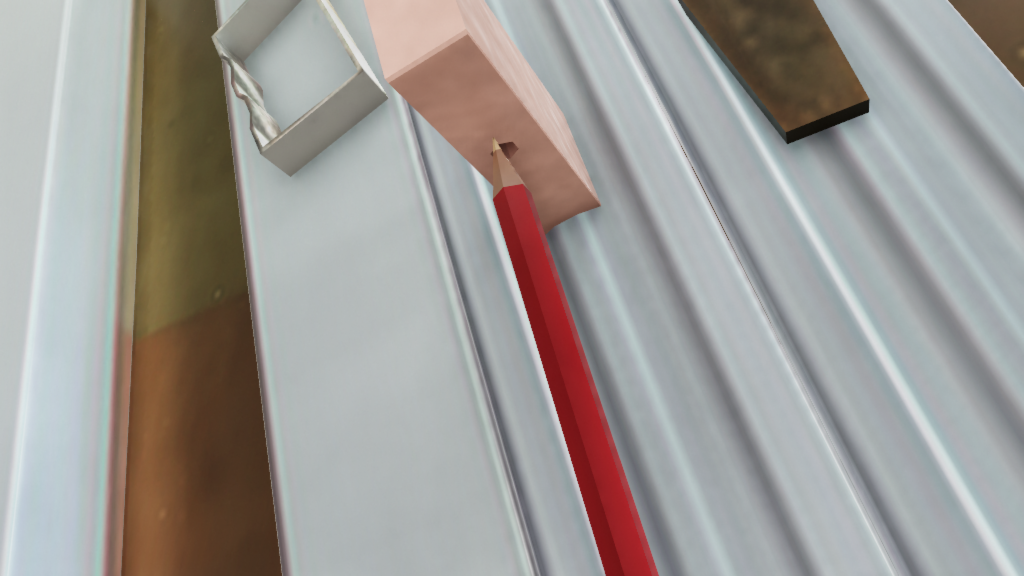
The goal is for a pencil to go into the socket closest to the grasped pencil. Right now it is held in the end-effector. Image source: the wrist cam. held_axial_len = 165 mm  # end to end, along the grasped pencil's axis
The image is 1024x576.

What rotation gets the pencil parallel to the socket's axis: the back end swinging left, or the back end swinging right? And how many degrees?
1.3° right
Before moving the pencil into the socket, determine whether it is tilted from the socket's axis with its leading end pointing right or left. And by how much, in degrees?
1.3° right
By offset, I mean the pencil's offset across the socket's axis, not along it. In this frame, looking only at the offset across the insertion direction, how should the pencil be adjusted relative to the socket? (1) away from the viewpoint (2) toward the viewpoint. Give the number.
1
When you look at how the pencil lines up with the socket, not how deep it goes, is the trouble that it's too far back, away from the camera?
No
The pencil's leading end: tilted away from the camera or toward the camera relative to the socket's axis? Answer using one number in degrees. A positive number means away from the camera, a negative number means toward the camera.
+0.4
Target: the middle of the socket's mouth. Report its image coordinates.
[504, 151]
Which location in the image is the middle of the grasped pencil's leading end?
[493, 138]
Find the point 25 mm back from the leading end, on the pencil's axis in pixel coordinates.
[523, 231]
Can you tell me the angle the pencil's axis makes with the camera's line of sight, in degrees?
50.6
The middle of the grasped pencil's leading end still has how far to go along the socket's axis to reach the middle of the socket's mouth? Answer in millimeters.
1 mm
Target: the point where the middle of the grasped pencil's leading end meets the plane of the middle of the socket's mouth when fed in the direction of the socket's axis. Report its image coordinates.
[492, 133]
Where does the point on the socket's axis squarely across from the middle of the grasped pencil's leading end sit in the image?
[505, 155]
